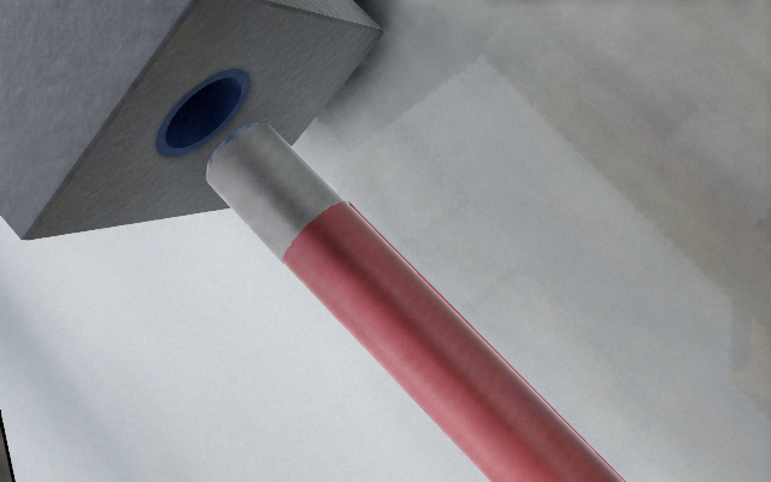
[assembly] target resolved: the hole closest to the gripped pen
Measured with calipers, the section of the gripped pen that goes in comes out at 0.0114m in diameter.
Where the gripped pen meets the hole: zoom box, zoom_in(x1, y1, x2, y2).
zoom_in(100, 0, 440, 340)
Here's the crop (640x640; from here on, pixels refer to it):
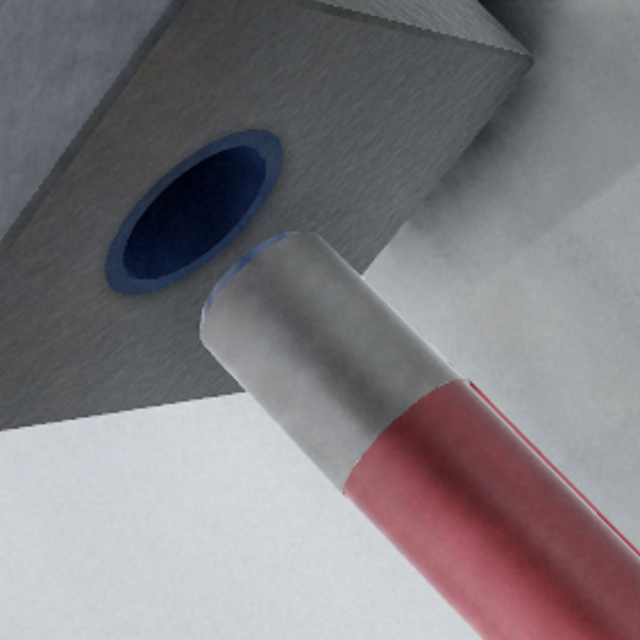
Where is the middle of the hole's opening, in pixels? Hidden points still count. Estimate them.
(196, 214)
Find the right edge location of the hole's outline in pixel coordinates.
(263, 153)
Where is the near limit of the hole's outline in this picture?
(168, 184)
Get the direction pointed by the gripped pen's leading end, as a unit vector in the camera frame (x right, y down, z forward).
[-0.69, -0.70, 0.18]
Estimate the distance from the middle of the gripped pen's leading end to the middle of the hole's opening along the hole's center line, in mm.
5.2
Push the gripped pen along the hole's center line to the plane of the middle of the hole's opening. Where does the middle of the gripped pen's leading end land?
(205, 230)
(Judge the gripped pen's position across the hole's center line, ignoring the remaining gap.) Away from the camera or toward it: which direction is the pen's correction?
Toward the camera.
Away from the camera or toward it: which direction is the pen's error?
Away from the camera.
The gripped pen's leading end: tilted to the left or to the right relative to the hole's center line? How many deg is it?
1° left
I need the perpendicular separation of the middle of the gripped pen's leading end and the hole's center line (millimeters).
3.0
